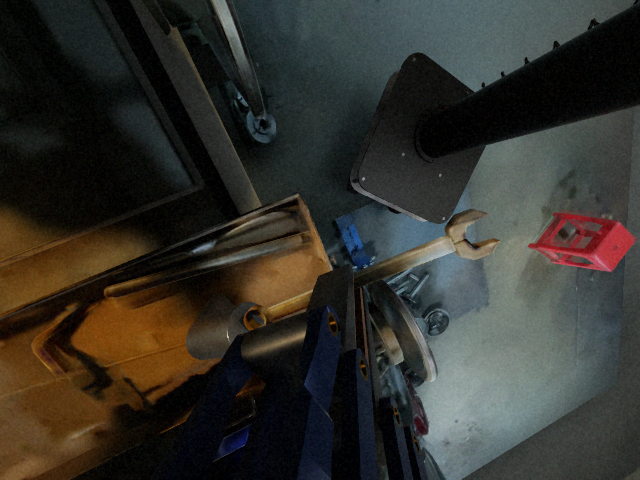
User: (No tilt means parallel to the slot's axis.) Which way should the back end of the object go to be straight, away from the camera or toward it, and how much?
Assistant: Toward the camera, 8.8 degrees.
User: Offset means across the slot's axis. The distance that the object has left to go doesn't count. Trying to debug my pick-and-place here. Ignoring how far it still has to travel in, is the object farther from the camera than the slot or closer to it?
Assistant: Closer
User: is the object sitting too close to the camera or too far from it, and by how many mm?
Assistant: too close to the camera, 6.2 mm
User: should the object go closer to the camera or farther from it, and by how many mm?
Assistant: farther from the camera, 6.2 mm
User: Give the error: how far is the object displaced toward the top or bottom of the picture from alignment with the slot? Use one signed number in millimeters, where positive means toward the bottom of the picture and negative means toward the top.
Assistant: -2.0 mm
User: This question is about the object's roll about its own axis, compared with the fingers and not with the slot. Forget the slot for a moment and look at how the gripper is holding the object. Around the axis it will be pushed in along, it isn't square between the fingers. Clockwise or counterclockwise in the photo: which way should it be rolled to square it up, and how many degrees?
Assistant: counterclockwise, 10.4 degrees
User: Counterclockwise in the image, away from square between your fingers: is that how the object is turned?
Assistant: No
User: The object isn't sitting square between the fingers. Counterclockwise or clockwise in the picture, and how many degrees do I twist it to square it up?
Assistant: Counterclockwise, 10.4°
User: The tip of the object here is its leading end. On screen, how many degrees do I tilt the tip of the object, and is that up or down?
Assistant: 6.7°, up
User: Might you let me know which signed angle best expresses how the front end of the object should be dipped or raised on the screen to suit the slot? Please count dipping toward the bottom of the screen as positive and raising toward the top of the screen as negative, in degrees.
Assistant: -6.7°
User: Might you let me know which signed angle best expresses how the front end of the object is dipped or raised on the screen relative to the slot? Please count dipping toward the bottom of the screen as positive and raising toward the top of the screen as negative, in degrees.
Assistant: +6.7°
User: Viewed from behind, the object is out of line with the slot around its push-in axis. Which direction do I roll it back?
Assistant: Counterclockwise
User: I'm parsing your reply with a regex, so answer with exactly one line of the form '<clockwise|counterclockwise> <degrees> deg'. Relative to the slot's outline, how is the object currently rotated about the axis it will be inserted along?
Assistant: clockwise 8.7 deg
